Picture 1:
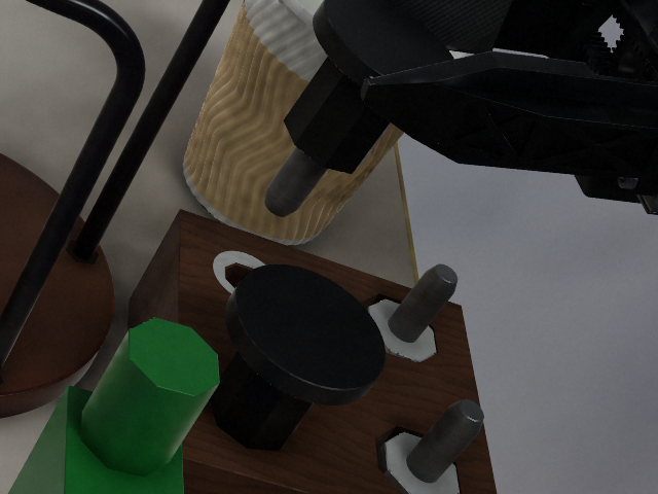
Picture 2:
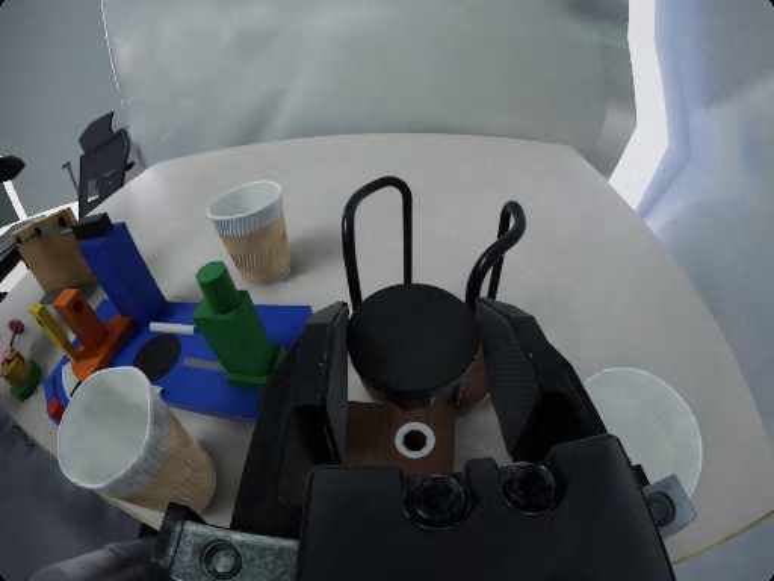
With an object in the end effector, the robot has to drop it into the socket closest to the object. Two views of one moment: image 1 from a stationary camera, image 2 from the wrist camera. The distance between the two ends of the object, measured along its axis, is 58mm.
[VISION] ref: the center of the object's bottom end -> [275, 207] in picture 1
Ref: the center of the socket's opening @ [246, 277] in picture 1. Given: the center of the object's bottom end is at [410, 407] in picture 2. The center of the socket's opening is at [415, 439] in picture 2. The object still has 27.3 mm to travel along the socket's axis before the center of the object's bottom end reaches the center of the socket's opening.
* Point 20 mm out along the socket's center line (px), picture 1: [277, 225]
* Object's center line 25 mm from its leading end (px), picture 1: [325, 139]
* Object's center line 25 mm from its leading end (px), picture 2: [411, 382]
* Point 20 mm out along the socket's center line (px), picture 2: [415, 423]
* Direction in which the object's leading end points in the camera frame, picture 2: [0.05, 0.69, 0.72]
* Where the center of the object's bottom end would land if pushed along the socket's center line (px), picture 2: [410, 432]
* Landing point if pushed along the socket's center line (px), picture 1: [232, 278]
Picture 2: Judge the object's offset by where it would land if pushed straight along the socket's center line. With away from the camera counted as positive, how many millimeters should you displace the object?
-4 mm
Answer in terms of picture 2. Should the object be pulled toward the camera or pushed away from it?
pulled
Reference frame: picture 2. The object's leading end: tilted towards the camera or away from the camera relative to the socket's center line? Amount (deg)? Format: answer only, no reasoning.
4° away
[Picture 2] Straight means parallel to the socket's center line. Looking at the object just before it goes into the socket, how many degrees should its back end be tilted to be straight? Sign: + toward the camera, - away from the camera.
-4°
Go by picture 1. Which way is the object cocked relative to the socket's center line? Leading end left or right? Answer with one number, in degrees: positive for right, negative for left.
-4
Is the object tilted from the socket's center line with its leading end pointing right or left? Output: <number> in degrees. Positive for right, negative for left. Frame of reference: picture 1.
-4
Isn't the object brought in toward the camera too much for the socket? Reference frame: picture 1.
Yes
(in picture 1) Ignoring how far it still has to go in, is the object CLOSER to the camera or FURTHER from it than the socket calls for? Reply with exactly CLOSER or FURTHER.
CLOSER
